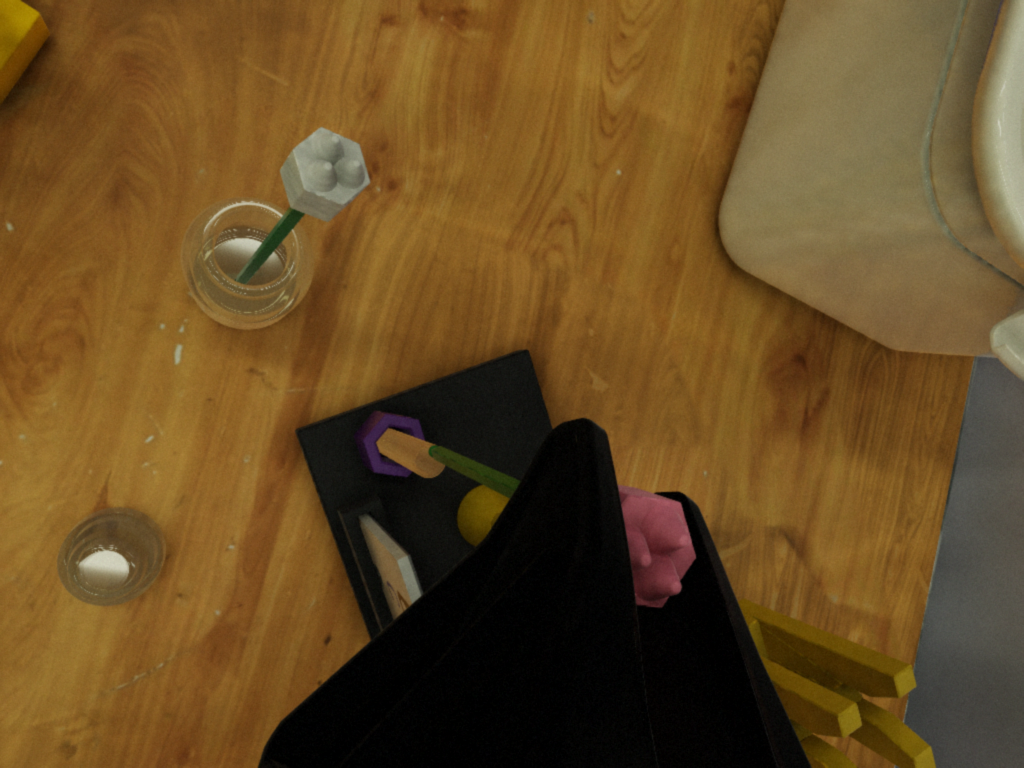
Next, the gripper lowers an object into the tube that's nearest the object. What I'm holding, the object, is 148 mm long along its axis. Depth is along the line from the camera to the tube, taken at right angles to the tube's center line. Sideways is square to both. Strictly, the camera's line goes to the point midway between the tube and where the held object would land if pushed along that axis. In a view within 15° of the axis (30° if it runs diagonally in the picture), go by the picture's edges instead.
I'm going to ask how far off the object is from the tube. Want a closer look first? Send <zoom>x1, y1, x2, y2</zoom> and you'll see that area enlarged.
<zoom>390, 390, 490, 490</zoom>
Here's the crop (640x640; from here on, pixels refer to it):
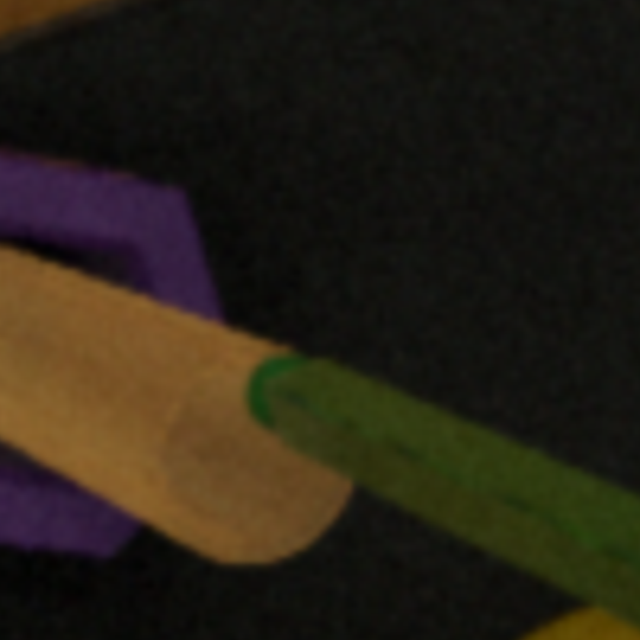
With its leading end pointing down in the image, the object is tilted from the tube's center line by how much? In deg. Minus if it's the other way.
-1
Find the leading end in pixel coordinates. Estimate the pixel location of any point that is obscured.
[275, 388]
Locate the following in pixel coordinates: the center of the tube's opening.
[253, 454]
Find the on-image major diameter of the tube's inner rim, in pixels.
187 px
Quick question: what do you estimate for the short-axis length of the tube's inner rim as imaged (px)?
176 px
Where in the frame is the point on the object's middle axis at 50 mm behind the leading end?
[562, 524]
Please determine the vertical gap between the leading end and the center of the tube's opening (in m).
0.004 m
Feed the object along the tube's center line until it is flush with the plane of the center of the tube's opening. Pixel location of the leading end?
[258, 381]
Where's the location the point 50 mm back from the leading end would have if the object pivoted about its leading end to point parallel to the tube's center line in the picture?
[574, 508]
